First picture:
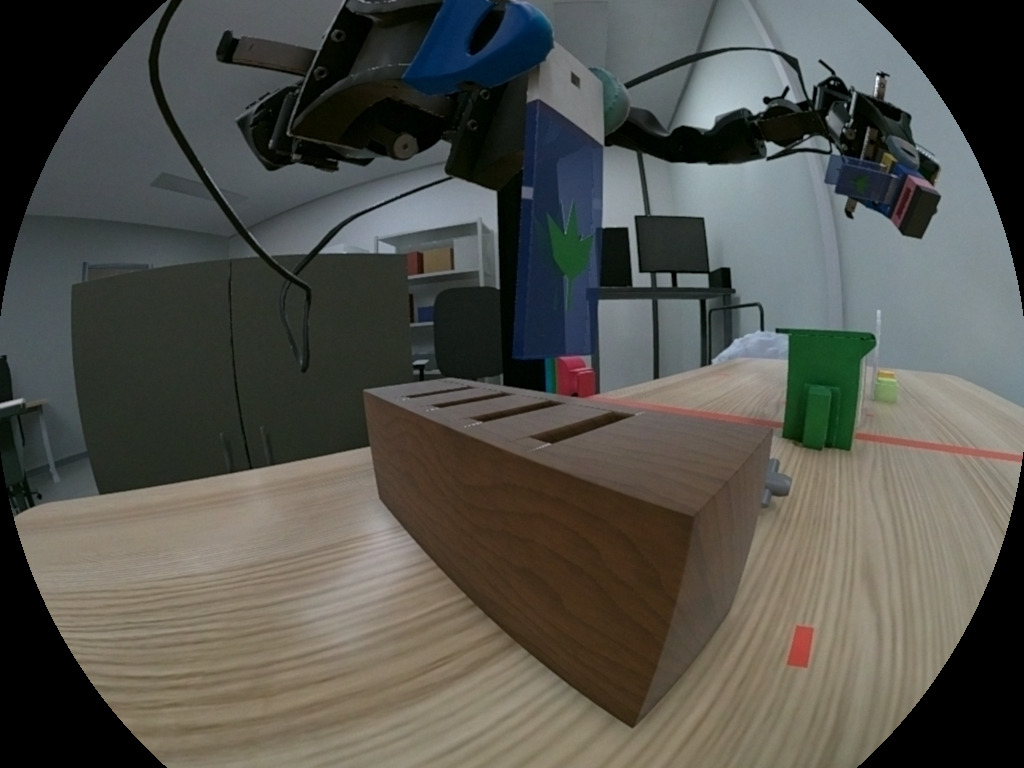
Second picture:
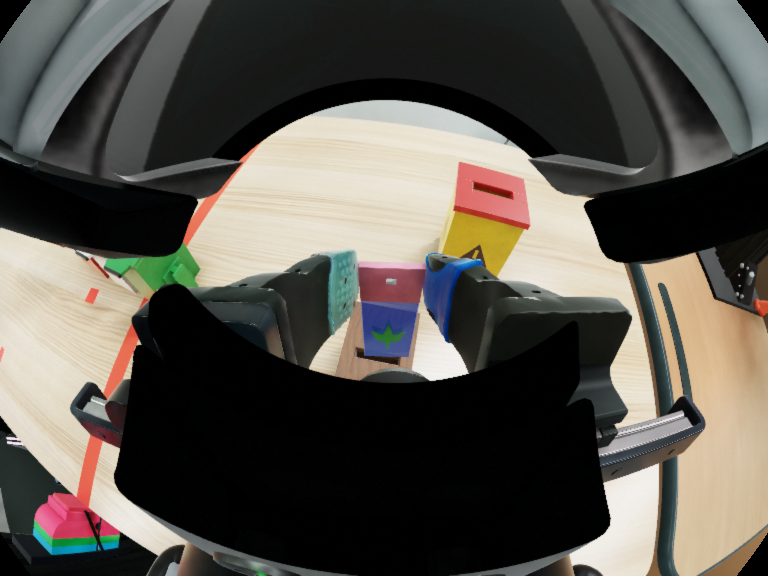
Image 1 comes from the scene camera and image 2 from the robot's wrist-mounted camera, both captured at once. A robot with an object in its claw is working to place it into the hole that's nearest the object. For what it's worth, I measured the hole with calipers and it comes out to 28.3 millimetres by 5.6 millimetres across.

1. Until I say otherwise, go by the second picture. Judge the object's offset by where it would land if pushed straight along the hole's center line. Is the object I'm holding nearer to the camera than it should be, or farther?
It's nearer than it should be.
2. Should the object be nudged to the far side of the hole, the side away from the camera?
Yes
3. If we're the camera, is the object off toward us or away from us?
toward us
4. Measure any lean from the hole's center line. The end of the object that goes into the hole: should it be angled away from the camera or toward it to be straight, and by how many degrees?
Away from the camera, 6°
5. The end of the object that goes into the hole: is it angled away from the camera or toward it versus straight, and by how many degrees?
Toward the camera, 6°
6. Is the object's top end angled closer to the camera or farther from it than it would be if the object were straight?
It's angled farther from the camera.
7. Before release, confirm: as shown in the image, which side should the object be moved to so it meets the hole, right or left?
Left
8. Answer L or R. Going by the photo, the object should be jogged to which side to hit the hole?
L
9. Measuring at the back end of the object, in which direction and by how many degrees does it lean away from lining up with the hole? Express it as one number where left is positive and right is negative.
+3°
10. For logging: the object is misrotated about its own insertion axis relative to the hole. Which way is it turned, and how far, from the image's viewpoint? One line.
counterclockwise 9 degrees
